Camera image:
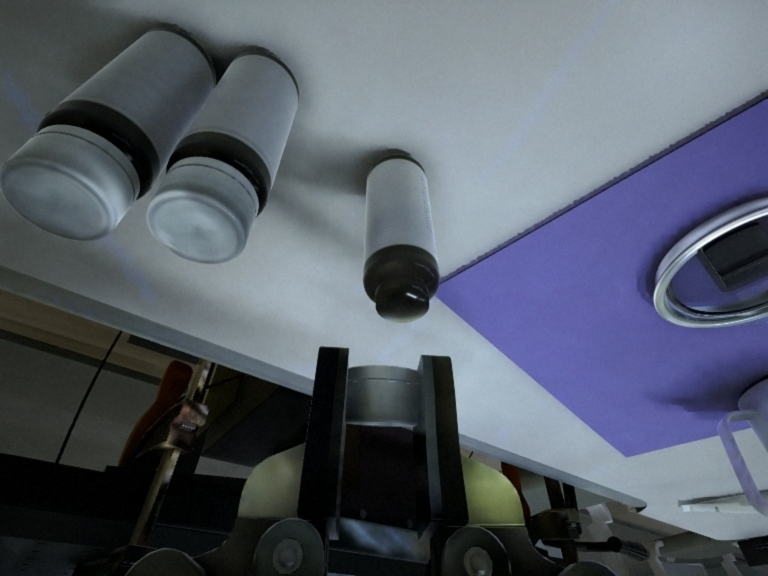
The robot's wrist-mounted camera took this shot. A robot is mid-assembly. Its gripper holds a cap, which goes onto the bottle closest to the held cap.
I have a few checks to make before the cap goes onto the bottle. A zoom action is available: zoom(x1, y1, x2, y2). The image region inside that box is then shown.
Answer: zoom(290, 260, 540, 510)
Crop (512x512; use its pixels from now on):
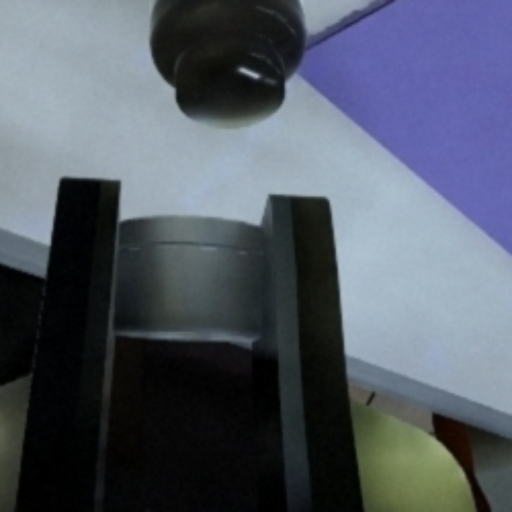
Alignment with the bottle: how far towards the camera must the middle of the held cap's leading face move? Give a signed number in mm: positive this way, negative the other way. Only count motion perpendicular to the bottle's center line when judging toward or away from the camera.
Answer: 4.8
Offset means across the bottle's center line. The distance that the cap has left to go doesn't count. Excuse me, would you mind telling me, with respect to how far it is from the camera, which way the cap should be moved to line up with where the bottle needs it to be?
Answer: Nearer the camera
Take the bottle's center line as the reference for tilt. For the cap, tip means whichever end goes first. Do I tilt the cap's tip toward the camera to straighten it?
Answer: No.
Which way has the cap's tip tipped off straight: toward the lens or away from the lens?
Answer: Toward the lens, by 20°.
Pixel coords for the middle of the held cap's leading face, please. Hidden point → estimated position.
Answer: (191, 230)
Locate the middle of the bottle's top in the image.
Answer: (230, 95)
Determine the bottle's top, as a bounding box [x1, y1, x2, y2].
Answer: [174, 57, 285, 129]
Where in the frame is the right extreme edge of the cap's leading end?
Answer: (271, 233)
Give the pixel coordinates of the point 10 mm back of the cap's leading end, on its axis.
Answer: (188, 308)
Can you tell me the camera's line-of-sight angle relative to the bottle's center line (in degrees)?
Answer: 50
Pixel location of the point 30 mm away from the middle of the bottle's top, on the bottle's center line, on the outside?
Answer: (239, 286)
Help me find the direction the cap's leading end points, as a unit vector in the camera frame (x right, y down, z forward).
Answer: [0.04, -0.93, 0.37]
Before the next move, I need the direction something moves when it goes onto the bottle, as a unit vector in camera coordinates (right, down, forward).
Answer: [-0.01, -0.74, 0.67]
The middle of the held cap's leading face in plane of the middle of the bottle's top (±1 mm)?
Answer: No
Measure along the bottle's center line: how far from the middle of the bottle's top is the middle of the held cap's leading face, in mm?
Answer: 19.4 mm
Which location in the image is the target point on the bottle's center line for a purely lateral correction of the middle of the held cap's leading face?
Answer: (235, 210)
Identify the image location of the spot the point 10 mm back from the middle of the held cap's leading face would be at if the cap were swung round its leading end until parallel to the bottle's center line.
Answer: (191, 300)
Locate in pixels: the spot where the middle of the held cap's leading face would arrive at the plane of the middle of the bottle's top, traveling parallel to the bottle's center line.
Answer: (190, 116)
